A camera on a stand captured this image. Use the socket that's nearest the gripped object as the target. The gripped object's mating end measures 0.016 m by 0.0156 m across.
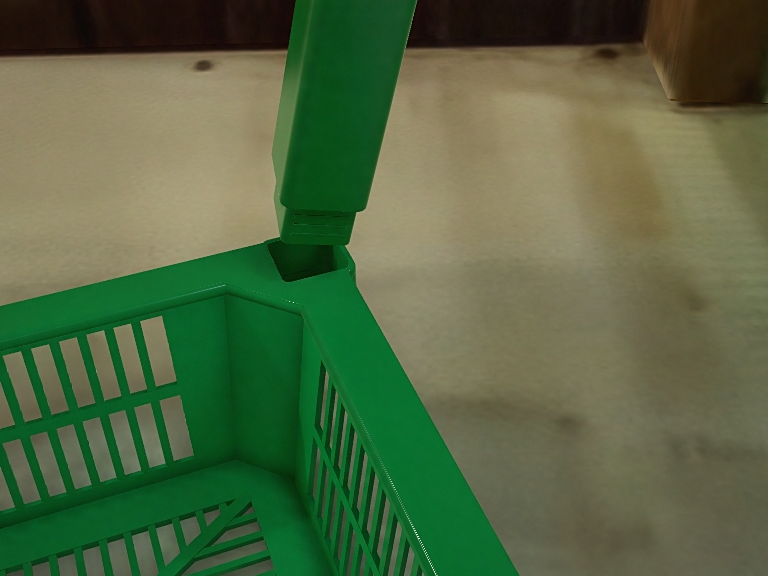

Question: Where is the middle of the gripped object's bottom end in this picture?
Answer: (311, 222)
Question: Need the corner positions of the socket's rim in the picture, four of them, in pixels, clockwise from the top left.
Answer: (265, 243), (329, 228), (350, 266), (284, 283)
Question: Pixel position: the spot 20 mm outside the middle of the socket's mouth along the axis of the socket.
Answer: (301, 184)
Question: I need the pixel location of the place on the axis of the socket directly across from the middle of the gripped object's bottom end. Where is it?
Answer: (303, 209)
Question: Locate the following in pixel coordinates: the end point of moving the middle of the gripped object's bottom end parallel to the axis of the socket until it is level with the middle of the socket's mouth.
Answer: (315, 267)
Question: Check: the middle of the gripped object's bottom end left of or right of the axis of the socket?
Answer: right
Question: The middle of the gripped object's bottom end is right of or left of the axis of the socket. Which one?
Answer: right
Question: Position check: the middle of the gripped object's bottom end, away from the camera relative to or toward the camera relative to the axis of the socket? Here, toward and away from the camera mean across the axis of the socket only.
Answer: toward
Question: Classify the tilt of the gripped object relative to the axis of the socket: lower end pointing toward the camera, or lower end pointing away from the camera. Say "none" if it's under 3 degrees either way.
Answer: away
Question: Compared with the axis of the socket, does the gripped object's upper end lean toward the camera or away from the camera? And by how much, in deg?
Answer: toward, 4 degrees
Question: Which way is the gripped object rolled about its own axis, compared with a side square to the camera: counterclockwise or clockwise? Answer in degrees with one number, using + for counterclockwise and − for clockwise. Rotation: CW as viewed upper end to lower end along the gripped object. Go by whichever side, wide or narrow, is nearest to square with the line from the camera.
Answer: 15
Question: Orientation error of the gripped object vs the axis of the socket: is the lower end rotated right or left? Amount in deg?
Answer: left, 13 degrees
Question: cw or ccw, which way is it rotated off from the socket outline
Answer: cw
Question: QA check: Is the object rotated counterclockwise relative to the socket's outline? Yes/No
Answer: No
